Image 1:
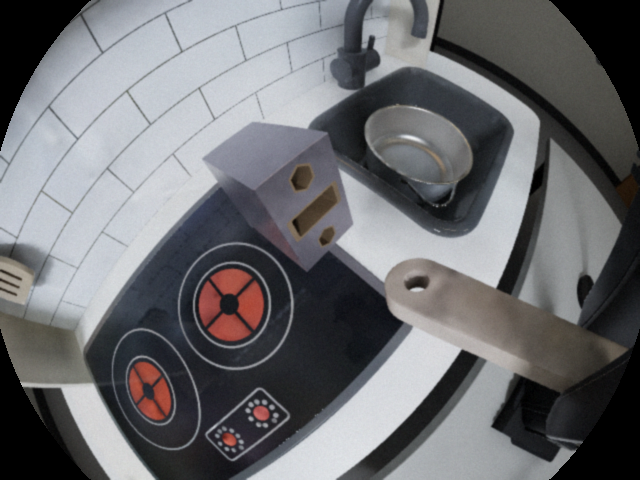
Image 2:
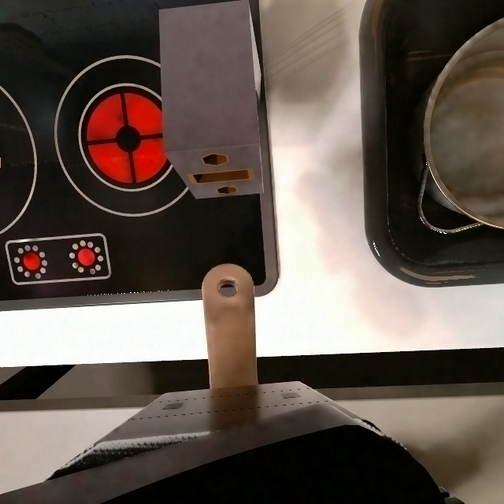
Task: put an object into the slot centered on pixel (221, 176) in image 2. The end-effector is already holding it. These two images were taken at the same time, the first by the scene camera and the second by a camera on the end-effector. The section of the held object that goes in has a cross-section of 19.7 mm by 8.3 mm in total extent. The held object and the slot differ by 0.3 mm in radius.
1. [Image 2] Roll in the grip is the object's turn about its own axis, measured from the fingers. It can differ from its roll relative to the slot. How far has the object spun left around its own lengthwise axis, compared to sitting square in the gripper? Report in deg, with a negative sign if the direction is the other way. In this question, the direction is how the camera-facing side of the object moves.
-3
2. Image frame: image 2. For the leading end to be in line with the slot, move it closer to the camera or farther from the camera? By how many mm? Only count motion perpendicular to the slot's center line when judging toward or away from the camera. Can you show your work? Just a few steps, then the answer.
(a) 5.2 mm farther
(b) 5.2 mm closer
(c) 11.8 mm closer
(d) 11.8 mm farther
Image 2: leading end at (226, 266), slot at (221, 176)
Image 1: leading end at (391, 277), slot at (316, 210)
Let g be the gap along the axis, d the offset away from image 2's camera, and s the offset to the right in image 2
s ≈ -0.2 mm
In image 2 it looks 34.9 mm out along the axis: 0.93 g + 0.37 d = 34.9
In image 1 it looks 6.8 mm across the axis (down is positive): 0.56 d - 0.83 s = 6.8
Solving: g = 32.8 mm, d = 11.8 mm
Answer: c
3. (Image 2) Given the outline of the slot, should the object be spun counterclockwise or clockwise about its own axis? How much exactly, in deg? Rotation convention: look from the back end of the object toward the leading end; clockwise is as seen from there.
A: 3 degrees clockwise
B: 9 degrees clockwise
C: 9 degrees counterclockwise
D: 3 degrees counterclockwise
C
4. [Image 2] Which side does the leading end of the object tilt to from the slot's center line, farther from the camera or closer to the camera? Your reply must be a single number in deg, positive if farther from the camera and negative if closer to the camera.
14
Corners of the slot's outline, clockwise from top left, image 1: (291, 221), (332, 184), (337, 201), (300, 237)
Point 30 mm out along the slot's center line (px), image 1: (386, 250)
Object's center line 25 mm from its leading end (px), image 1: (461, 309)
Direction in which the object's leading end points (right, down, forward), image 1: [-0.62, -0.27, 0.74]
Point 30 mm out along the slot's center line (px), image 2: (226, 254)
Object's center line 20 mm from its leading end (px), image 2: (229, 316)
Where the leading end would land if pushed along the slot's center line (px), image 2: (221, 187)
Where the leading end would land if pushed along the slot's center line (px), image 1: (321, 233)
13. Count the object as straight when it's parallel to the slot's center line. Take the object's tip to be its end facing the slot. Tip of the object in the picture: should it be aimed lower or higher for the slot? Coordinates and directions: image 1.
higher
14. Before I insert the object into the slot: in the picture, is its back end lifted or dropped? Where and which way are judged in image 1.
Lifted
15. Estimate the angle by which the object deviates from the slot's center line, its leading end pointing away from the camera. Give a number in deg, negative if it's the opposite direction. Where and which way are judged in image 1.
12
